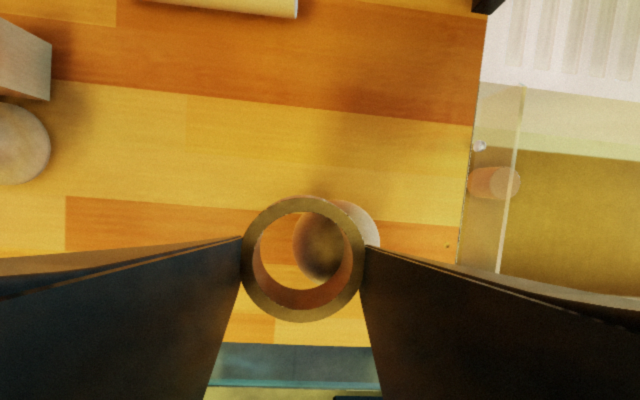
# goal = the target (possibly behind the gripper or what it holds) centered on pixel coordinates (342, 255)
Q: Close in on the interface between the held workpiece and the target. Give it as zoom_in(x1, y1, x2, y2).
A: zoom_in(190, 120, 400, 330)
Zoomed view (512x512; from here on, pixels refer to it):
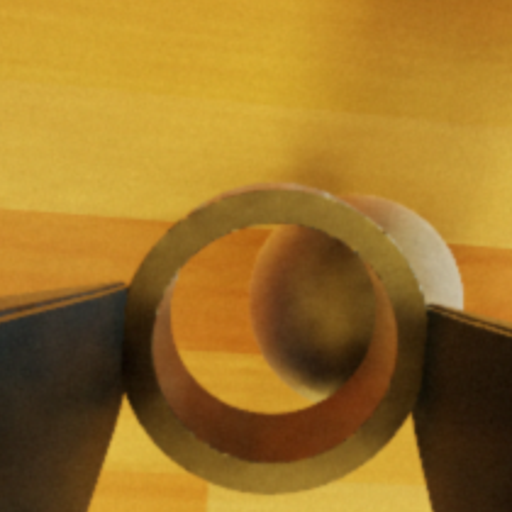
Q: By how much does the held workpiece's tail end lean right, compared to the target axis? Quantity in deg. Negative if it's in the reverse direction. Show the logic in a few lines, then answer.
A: Leading end at (274, 313)
10 mm back along its center line: (276, 332)
If it were straight, that would be at (275, 333)
The difference has a component of 1.0 px right
At about 7.19 px/mm, that's 1.0 / 7.19 = 0.1 mm
Its tail end leans asin(0.1 / 10) = 1° that way, so its leading end points left
Final answer: 1
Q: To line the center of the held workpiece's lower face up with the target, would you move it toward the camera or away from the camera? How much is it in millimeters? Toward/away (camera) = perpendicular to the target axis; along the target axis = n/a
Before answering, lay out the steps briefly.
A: Leading end at (274, 313), target at (371, 330)
Gap along the axis ≈ 1.3 mm
Pushed straight on, it lands at (274, 311)
Its miss has a component of 46.1 px toward the camera
Scale that way ≈ 6.13 px/mm
Offset = 46.1 / 6.13 = 7.5 mm
Final answer: 7.5 mm away
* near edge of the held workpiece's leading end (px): (237, 187)
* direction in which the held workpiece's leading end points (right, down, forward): [-0.08, -0.08, 0.99]
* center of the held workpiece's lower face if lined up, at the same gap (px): (372, 333)
